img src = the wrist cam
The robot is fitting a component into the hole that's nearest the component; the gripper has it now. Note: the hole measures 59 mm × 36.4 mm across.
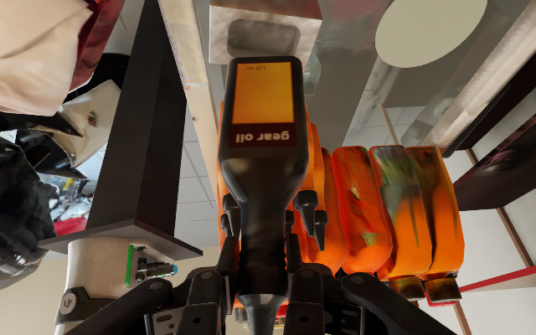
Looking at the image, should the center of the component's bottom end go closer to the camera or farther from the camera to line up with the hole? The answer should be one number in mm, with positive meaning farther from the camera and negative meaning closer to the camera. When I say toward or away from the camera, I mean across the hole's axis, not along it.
-10
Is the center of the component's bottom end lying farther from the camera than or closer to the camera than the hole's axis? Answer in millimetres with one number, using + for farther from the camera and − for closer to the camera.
+10
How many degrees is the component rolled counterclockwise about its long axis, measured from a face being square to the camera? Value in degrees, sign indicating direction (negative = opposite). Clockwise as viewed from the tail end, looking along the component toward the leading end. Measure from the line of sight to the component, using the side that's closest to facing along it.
+4
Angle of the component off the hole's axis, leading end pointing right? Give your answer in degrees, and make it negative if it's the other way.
+5
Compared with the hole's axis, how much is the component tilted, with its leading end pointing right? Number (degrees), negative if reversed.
+5
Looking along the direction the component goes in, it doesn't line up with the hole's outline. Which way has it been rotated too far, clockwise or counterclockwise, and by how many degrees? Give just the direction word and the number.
counterclockwise 13
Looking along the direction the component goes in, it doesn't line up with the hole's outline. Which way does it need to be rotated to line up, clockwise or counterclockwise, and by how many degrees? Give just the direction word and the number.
clockwise 13
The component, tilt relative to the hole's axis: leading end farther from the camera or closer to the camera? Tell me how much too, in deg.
farther, 2°
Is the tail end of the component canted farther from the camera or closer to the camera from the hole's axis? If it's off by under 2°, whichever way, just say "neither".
neither
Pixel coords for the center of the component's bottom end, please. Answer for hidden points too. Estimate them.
(265, 72)
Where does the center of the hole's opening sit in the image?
(263, 42)
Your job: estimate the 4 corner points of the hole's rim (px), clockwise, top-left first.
(228, 17), (303, 26), (292, 63), (226, 57)
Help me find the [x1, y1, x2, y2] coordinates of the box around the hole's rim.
[226, 17, 303, 63]
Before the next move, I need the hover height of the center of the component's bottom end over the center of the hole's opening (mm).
24 mm
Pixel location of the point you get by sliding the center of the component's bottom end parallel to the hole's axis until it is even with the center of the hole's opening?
(263, 53)
